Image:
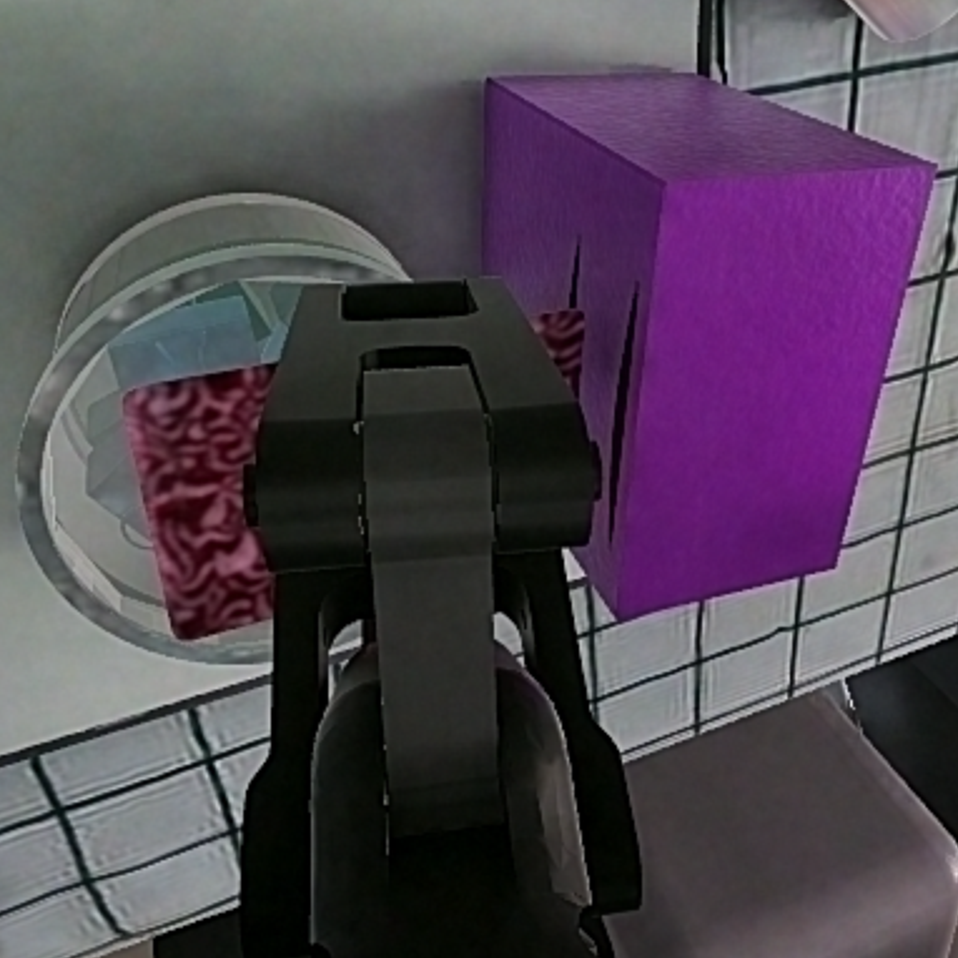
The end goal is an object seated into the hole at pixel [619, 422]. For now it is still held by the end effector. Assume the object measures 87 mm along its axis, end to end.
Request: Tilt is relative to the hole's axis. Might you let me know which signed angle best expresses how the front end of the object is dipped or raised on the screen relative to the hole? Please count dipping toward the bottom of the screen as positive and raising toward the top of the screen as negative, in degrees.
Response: -3°
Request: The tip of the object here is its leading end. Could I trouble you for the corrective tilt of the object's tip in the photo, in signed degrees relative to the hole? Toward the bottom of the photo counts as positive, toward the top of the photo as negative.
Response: +3°
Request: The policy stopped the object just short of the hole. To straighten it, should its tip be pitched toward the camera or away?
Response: Its tip should be pitched toward the camera.
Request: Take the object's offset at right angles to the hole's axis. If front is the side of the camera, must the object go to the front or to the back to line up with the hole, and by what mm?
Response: To the front, 10 mm.
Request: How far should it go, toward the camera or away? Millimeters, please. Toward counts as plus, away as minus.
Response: +10 mm
